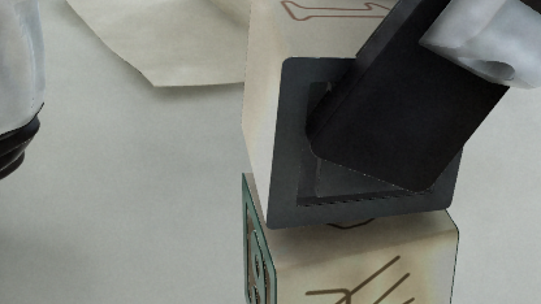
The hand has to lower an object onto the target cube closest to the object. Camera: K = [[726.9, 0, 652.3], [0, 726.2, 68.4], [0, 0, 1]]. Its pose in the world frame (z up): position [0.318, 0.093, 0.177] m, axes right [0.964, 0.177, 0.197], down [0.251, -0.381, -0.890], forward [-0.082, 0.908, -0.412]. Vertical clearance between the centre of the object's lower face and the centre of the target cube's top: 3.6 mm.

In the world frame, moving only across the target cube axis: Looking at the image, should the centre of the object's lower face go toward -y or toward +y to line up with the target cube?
-y
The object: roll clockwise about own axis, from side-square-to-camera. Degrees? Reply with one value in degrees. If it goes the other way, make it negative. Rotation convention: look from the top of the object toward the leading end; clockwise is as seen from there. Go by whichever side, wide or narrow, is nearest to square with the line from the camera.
-17.0
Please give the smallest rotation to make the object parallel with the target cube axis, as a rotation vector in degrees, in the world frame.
[3, -5, 0]
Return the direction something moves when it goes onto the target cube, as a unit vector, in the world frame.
[0.00, 0.00, -1.00]
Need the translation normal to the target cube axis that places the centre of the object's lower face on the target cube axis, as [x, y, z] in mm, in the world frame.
[3.3, -3.5, 0.0]
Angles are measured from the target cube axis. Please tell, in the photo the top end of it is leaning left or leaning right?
right
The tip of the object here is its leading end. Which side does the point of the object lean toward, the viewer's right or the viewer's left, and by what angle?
The viewer's left, 5.7°
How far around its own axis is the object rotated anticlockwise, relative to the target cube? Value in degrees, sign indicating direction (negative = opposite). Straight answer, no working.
-2.1
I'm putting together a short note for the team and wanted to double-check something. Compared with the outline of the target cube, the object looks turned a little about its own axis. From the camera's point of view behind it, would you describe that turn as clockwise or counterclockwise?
Clockwise
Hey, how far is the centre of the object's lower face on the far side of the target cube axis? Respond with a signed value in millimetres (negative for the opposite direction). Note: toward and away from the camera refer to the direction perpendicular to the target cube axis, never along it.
5
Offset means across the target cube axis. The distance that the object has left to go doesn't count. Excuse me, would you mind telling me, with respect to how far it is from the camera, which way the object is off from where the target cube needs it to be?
Too far from the camera
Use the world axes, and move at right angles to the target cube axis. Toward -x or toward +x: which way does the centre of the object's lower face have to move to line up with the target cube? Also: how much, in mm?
+x, 3 mm
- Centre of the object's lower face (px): [344, 168]
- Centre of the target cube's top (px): [349, 199]
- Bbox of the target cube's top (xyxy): [240, 144, 461, 274]
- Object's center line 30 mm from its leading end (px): [367, 21]
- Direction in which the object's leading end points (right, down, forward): [-0.29, 0.88, 0.37]
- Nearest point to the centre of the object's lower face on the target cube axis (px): [350, 183]
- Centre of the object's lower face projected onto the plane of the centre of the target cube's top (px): [343, 184]
